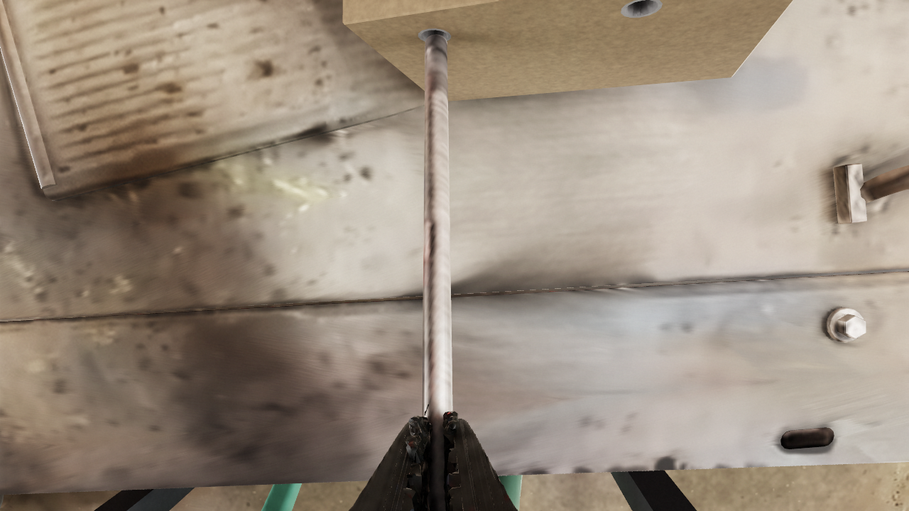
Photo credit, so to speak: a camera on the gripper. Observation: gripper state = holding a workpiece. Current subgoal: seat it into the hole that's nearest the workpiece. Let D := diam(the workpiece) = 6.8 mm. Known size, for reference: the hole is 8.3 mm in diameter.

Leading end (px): (436, 43)
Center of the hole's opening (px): (434, 36)
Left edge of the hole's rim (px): (420, 35)
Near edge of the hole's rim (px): (434, 29)
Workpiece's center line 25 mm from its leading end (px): (436, 110)
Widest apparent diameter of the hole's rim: 27 px
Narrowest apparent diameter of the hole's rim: 12 px
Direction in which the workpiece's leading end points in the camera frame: [-0.02, -0.93, 0.35]
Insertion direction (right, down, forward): [0.02, -1.00, -0.04]
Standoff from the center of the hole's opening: 2 mm
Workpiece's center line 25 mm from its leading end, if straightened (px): (434, 126)
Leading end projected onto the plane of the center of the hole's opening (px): (436, 35)
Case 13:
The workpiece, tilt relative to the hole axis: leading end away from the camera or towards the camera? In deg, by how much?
23 deg away
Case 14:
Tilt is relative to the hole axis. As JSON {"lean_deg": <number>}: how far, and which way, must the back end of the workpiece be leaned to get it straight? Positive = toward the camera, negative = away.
{"lean_deg": -23}
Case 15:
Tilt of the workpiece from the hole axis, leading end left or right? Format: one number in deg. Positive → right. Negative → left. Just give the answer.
-1
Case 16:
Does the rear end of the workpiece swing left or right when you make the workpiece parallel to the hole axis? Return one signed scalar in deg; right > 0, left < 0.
-1
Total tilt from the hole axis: 23 deg
